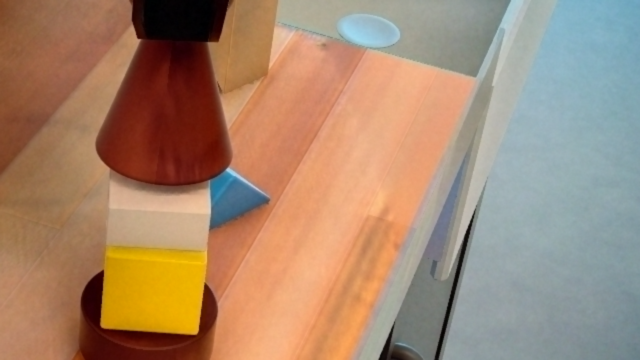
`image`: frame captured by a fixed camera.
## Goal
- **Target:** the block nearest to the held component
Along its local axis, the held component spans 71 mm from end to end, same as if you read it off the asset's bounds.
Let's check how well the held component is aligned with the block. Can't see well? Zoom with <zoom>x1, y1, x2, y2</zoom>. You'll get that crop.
<zoom>0, 0, 310, 310</zoom>
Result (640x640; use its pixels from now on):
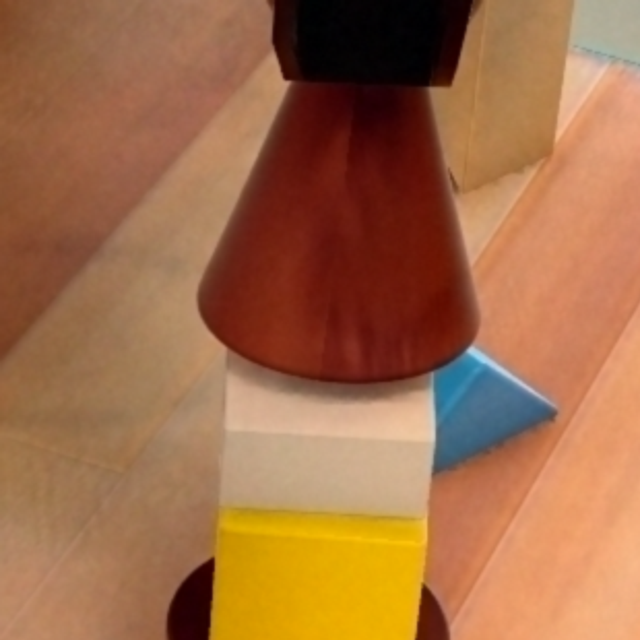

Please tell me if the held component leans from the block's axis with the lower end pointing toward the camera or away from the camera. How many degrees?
Toward, 6°

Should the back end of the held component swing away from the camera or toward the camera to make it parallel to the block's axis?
Toward

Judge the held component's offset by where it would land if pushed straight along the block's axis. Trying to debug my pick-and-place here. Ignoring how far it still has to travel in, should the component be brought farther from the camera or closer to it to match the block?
Closer

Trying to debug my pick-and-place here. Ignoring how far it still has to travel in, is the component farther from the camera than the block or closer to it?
Farther

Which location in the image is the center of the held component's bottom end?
[338, 314]

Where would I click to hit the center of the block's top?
[330, 370]

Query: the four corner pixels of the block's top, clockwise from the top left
[227, 302], [432, 316], [437, 440], [221, 427]

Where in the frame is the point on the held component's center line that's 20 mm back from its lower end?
[350, 187]

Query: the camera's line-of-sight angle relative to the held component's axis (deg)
60°

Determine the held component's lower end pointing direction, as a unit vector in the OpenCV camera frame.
[-0.13, 0.86, 0.50]

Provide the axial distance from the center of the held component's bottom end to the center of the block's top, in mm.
2.4 mm

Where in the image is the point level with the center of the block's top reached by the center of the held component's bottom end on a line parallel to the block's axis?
[337, 329]
